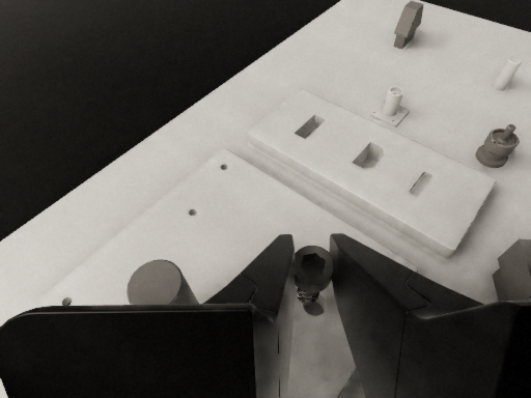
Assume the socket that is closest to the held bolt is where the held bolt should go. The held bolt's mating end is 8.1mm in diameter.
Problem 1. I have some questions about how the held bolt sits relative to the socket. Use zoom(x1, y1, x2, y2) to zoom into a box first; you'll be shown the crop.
zoom(240, 230, 350, 340)
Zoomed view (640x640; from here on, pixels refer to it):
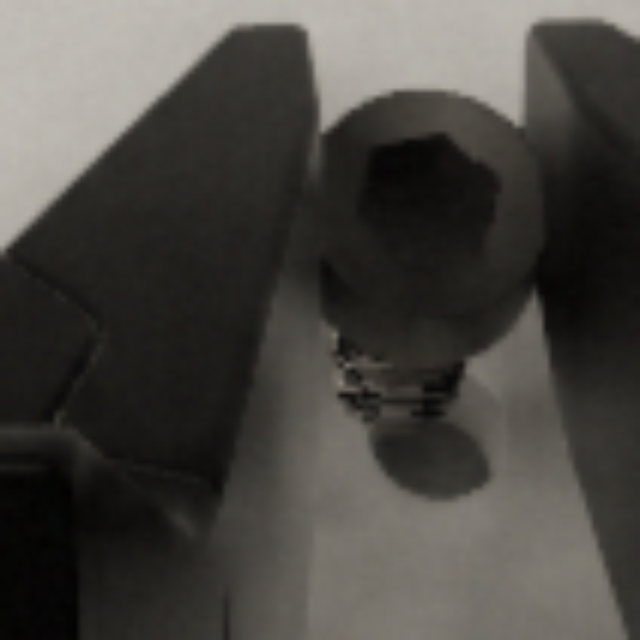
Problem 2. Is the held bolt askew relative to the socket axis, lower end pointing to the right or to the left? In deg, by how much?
left, 1 degree
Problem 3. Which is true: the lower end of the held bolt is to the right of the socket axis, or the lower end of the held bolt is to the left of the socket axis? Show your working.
Lower end at (394, 370), socket at (438, 430)
Gap along the axis ≈ 9.1 mm
Pushed straight in, it lands at (386, 421)
Its miss has a component of 52.4 px to the left
Scale that way ≈ 15.37 px/mm
Offset = 52.4 / 15.37 = 3.4 mm
Answer: left
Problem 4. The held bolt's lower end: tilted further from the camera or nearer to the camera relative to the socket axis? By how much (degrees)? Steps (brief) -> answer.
If it were straight, the held bolt would be seen about 21° from end-on
It's seen about 18° from end-on
Its top leans 21 - 18 = 3° nearer to the camera, so its lower end points further from the camera
Answer: further, 3 degrees
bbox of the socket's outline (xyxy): [371, 365, 506, 497]
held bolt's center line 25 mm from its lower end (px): (423, 222)
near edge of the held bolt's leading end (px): (382, 435)
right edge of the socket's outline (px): (506, 445)
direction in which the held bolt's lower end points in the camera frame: [0.04, 0.54, 0.84]
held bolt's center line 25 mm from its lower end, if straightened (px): (419, 196)
